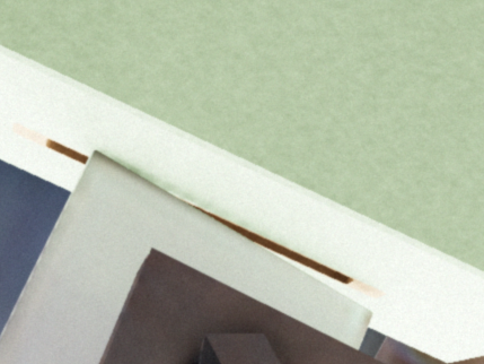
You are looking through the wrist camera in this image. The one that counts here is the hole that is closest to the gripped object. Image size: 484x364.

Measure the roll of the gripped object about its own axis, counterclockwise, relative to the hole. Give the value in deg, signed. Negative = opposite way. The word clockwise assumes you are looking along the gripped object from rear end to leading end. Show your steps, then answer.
Across its leading end, its midline runs from (92, 150) to (374, 303)
Matched to the hole, that would run from (89, 155) to (382, 300)
So it's rolled about 6° clockwise
Final answer: -6

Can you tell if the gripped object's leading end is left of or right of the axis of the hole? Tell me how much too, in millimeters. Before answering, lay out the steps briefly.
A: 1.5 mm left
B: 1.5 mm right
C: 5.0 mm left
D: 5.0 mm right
Leading end at (238, 229), hole at (201, 213)
Gap along the axis ≈ 0.8 mm
Pushed straight in, it lands at (240, 223)
Its miss has a component of 40.5 px right
Scale that way ≈ 8.1 px/mm
Offset = 40.5 / 8.1 = 5.0 mm
Final answer: D

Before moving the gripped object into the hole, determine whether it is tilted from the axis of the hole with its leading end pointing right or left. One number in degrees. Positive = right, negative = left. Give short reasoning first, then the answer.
Leading end at (238, 229)
10 mm back along its center line: (206, 301)
If it were straight, that would be at (207, 303)
The difference has a component of 1.8 px left
At about 8.32 px/mm, that's 1.8 / 8.32 = 0.2 mm
Its rear end leans asin(0.2 / 10) = 1° that way, so its leading end points right
Final answer: 1

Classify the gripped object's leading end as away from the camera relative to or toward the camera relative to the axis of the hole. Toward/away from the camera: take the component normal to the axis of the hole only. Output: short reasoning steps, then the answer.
Leading end at (238, 229), hole at (201, 213)
Gap along the axis ≈ 0.8 mm
Pushed straight in, it lands at (240, 223)
Its miss has a component of 5.9 px toward the camera
Scale that way ≈ 2.43 px/mm
Offset = 5.9 / 2.43 = 2.4 mm
Final answer: Toward

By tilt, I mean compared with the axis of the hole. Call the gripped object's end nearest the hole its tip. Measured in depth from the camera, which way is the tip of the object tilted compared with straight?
Away from the camera

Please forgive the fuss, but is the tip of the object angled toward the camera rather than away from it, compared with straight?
No

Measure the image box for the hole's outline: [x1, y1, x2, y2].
[45, 137, 355, 284]

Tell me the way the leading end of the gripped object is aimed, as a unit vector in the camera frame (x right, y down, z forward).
[0.40, -0.89, 0.23]

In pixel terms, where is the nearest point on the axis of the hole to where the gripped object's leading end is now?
(198, 218)

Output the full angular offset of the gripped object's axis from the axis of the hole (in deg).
3°
